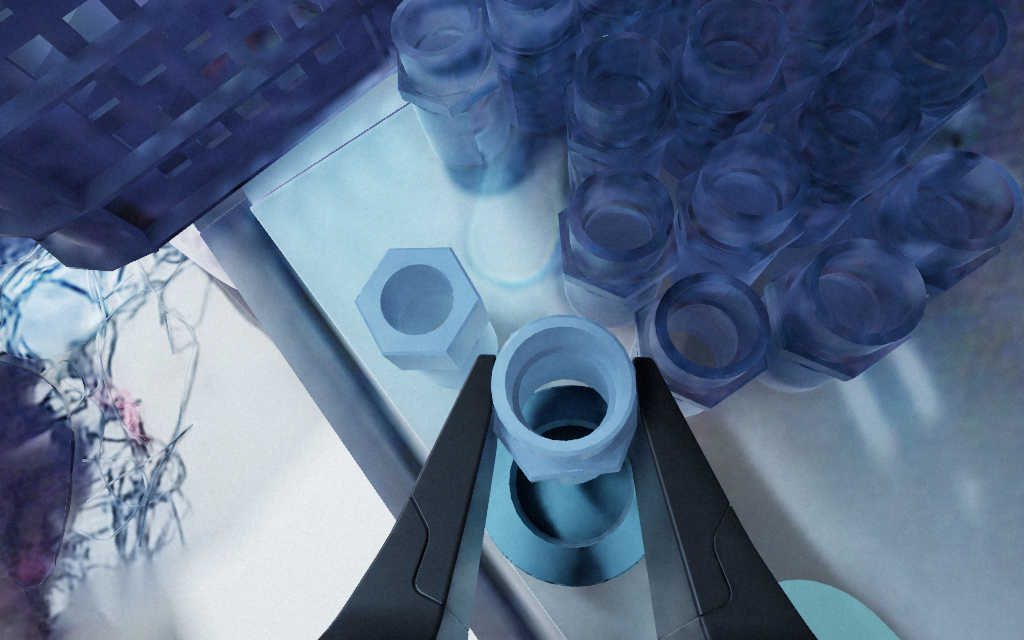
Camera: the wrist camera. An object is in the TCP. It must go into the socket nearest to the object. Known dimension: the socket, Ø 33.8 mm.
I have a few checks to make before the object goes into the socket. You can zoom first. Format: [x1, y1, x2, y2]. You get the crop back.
[360, 250, 700, 590]
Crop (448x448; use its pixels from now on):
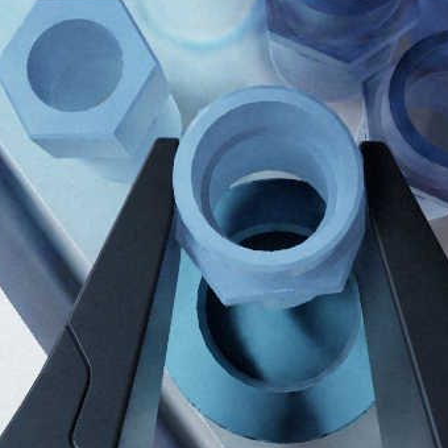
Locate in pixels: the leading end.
[271, 230]
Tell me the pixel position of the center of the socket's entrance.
[277, 305]
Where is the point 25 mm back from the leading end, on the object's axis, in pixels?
[269, 210]
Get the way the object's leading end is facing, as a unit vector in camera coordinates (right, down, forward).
[0.10, 0.30, 0.95]
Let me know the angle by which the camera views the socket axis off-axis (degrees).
1.1
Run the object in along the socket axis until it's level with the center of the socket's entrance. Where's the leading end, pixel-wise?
[272, 234]
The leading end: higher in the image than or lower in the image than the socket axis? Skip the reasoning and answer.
Higher
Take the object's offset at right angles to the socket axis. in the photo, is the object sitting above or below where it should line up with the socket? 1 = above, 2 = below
1
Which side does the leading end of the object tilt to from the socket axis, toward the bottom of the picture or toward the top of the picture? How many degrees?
2.3° down
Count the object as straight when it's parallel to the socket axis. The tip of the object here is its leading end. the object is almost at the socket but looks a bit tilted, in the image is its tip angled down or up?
its tip is angled down.
